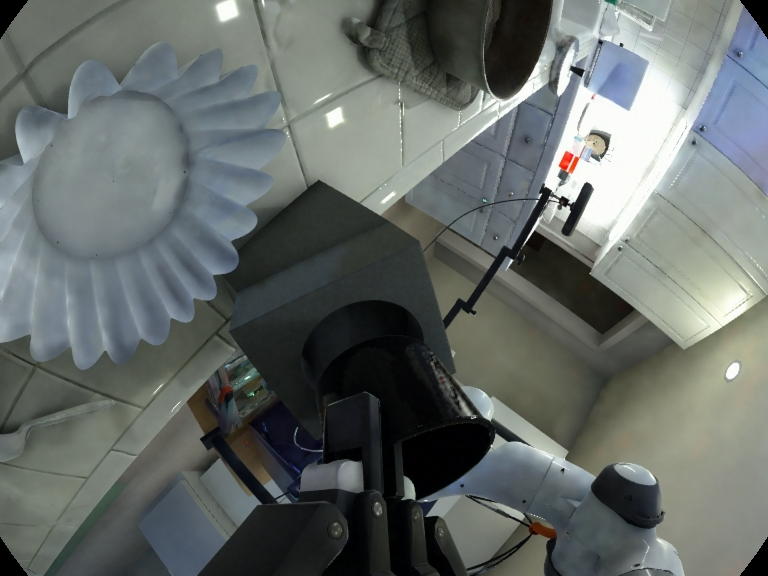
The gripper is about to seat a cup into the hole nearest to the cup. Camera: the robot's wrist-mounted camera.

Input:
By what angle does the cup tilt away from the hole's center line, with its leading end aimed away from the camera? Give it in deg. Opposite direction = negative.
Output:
-5
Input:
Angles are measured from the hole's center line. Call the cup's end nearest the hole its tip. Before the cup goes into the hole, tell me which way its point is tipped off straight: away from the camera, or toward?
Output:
Toward
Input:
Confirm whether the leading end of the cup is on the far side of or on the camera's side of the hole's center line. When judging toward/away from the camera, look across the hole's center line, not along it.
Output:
far side
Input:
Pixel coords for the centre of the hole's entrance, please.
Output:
[365, 357]
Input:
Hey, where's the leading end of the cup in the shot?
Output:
[377, 382]
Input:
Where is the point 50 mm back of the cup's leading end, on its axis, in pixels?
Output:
[410, 455]
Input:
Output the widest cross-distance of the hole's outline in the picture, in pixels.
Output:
126 px
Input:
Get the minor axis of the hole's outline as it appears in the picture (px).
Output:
98 px
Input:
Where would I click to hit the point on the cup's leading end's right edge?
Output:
[432, 356]
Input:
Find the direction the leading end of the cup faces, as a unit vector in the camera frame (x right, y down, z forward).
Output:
[-0.32, -0.48, 0.81]
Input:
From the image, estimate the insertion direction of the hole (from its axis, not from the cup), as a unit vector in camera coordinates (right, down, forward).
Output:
[-0.31, -0.40, 0.86]
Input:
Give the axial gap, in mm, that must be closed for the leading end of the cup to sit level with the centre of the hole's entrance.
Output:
14.6 mm
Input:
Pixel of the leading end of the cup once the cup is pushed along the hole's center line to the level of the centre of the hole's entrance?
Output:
[369, 366]
